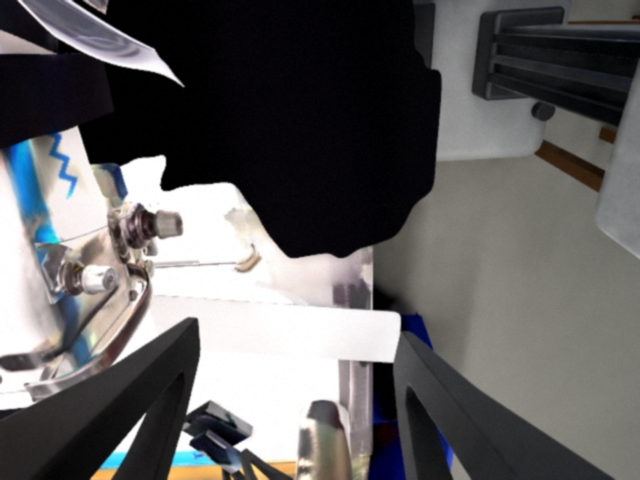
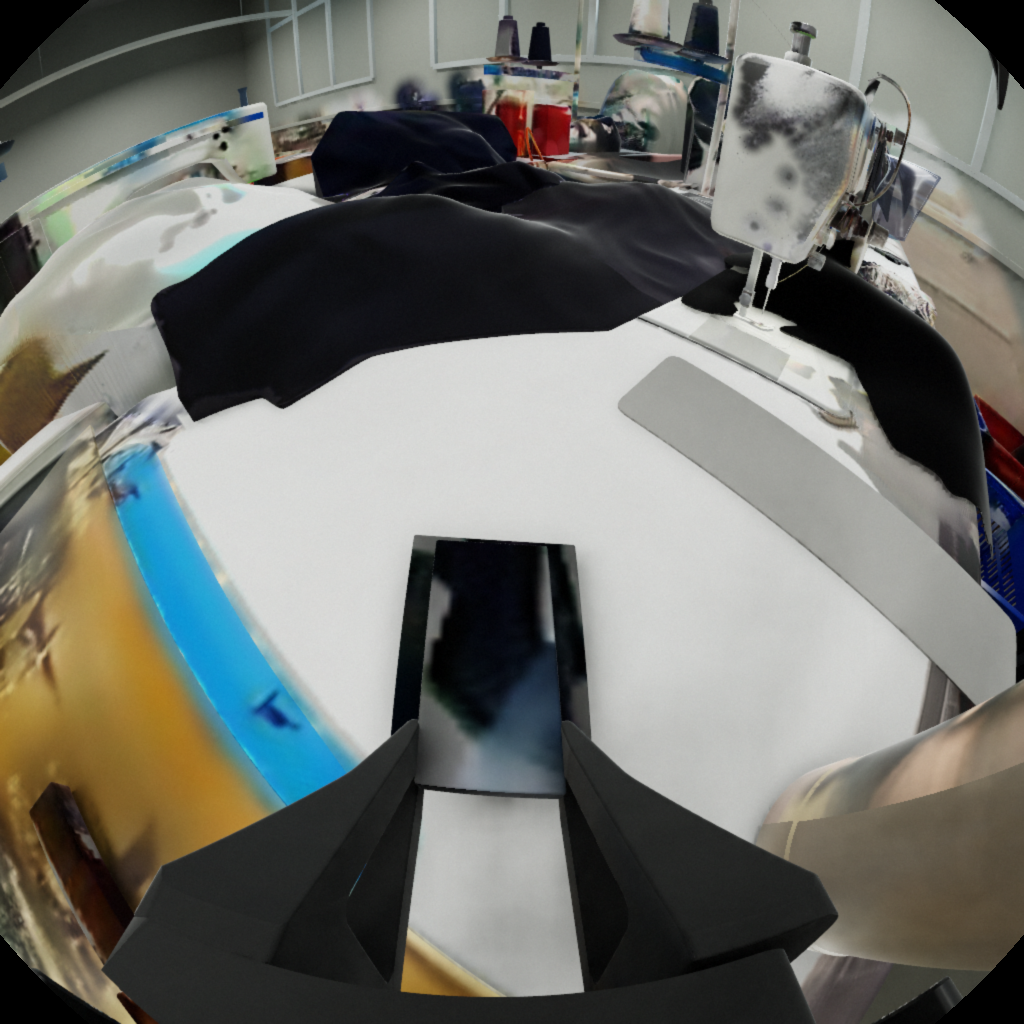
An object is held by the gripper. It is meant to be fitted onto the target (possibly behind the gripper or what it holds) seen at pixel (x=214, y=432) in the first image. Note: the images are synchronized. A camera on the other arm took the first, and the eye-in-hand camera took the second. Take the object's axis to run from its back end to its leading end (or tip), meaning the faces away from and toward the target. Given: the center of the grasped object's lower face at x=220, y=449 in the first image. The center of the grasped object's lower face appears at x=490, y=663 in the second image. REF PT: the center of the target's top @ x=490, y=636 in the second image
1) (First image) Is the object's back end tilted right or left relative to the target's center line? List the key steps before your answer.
Leading end at x=220, y=449
10 mm back along its center line: x=218, y=456
If it were straight, that would be at x=219, y=456
The difference has a component of 0.6 px left
At about 0.79 px/mm, that's 0.6 / 0.79 = 0.8 mm
Its back end leans asin(0.8 / 10) = 5° that way, so its leading end points right
So: left
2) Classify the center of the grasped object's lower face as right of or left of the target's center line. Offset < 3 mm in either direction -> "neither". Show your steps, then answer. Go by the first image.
Leading end at x=220, y=449, target at x=214, y=432
Gap along the axis ≈ 16.7 mm
Pushed straight on, it lands at x=223, y=437
Its miss has a component of 10.1 px right
Scale that way ≈ 0.76 px/mm
Offset = 10.1 / 0.76 = 13.3 mm
So: right
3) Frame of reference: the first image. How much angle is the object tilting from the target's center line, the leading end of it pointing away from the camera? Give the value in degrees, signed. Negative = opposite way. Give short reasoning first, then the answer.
If it were straight, the object would be seen about 57° from end-on
It's seen about 54° from end-on
Its back end leans 57 - 54 = 3° closer to the camera, so its leading end points farther from the camera
So: 3
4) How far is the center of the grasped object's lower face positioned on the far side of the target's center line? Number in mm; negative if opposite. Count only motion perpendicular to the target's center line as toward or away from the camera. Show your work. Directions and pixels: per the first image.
The first image: leading end at x=220, y=449, target at x=214, y=432
The second image: leading end at x=490, y=663, target at x=490, y=636
Let g be the gap along the axis, d the offset away from the first image's camera, and s the offset to the right in the first image
s ≈ 13.2 mm
In the first image it looks 17.7 mm out along the axis: 0.83 g + 0.56 d - 0.01 s = 17.7
In the second image it looks -0.6 mm across the axis (right is positive): -0.89 d + 0.45 s = -0.6
Solving: g = 16.5 mm, d = 7.3 mm
So: 7.3
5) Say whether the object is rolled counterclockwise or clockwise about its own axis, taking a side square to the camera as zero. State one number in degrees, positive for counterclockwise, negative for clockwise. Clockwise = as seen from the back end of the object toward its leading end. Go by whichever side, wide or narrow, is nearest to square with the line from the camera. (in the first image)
-28
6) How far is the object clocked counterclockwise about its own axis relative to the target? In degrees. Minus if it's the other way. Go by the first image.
1
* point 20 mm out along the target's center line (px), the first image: x=210, y=446
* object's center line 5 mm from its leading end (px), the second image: x=490, y=655
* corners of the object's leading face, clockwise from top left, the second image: x=438, y=555, x=545, y=555, x=562, y=798, x=418, y=797
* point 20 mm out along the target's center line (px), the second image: x=489, y=608
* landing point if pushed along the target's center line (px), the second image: x=492, y=681
